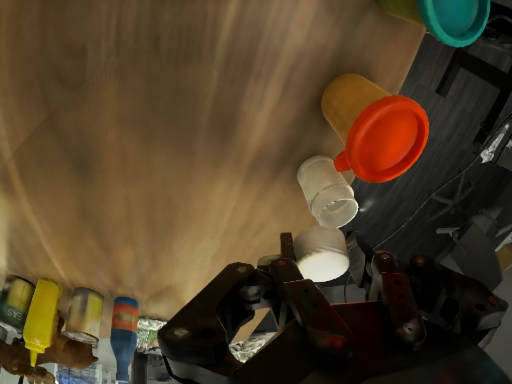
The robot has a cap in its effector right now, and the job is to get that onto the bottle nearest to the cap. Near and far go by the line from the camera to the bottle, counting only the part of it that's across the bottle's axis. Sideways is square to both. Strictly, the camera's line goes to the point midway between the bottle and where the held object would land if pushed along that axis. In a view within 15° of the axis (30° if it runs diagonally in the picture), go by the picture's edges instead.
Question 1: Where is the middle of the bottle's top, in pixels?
(338, 214)

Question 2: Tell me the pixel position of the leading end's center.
(318, 242)

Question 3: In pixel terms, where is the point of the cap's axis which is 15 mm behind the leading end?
(322, 262)

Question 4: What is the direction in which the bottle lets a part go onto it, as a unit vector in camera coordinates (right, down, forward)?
[-0.16, -0.67, 0.73]

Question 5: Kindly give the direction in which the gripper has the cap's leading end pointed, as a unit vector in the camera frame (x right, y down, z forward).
[0.03, -0.65, 0.76]

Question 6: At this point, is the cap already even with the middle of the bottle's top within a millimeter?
No

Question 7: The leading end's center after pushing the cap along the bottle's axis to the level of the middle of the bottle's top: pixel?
(311, 224)

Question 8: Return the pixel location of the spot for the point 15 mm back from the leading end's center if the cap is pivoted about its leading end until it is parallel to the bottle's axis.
(326, 262)

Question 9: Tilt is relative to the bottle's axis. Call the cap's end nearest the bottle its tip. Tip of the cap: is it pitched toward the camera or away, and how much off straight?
Away, 6.7°

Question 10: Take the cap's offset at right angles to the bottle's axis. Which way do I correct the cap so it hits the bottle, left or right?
right

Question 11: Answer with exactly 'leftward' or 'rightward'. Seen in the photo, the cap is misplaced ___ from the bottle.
leftward

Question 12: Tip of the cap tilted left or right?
Right

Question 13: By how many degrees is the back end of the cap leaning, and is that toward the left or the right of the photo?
8.8°, toward the left.
